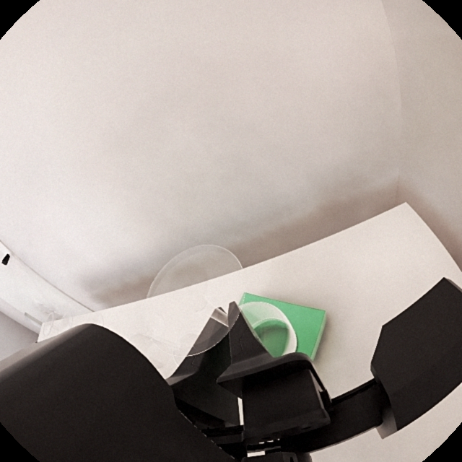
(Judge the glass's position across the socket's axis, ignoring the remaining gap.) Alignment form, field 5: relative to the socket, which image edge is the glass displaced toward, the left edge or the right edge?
Right edge
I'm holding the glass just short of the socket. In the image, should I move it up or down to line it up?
up
